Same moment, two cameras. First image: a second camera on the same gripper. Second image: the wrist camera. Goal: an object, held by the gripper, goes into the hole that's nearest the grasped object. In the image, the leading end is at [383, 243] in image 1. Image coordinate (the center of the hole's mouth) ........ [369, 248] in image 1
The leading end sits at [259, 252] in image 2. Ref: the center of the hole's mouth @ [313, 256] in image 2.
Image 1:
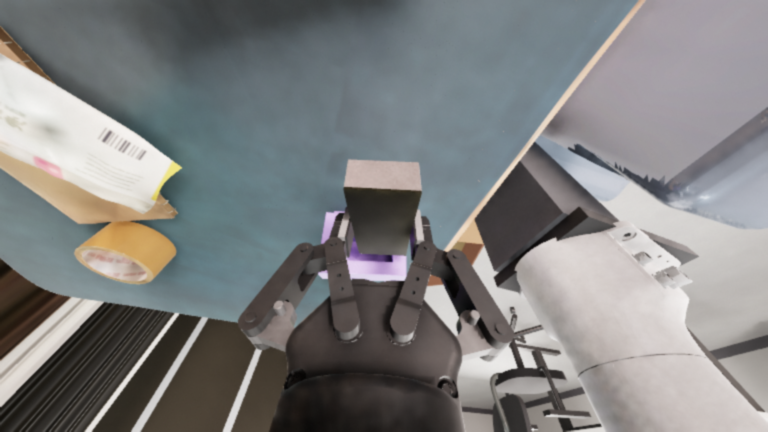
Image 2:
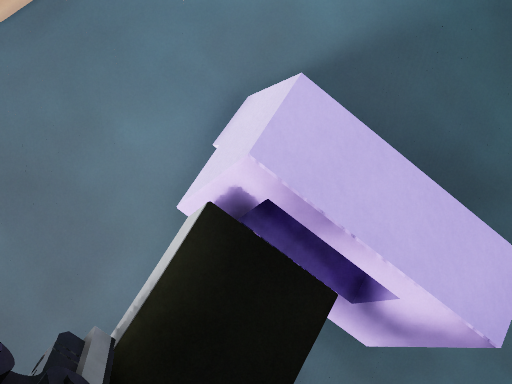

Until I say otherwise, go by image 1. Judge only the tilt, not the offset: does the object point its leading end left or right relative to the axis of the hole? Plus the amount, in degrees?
0°
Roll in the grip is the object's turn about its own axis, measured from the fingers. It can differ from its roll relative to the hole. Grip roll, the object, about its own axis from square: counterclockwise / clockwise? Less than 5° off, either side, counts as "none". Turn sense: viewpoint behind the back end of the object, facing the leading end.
none
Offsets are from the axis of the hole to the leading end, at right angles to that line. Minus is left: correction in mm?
-14.7 mm
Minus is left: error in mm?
14.7 mm
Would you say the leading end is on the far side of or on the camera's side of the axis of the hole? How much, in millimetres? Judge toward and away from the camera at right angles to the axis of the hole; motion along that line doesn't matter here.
Far side, 2.2 mm
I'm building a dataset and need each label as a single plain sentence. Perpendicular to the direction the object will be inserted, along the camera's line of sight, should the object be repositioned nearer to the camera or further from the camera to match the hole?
It should be repositioned nearer to the camera.
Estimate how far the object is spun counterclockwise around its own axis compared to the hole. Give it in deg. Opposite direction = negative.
-1
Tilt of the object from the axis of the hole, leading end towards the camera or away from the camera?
Towards
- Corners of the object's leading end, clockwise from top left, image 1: [361, 231], [406, 233], [406, 256], [359, 253]
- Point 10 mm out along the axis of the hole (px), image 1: [369, 245]
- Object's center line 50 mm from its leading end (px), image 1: [383, 220]
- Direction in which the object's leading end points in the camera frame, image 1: [0.00, 0.49, 0.87]
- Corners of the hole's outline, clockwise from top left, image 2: [233, 216], [268, 198], [400, 298], [352, 303]
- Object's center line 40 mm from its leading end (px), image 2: [188, 370]
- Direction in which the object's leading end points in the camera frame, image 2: [0.50, -0.79, 0.36]
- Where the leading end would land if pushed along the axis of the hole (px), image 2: [272, 230]
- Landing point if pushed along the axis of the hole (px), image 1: [383, 246]
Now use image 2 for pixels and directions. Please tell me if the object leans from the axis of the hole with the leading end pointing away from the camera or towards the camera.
Towards
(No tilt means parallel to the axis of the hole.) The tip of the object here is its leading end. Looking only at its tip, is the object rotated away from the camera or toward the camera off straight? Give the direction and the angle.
Toward the camera, 3°
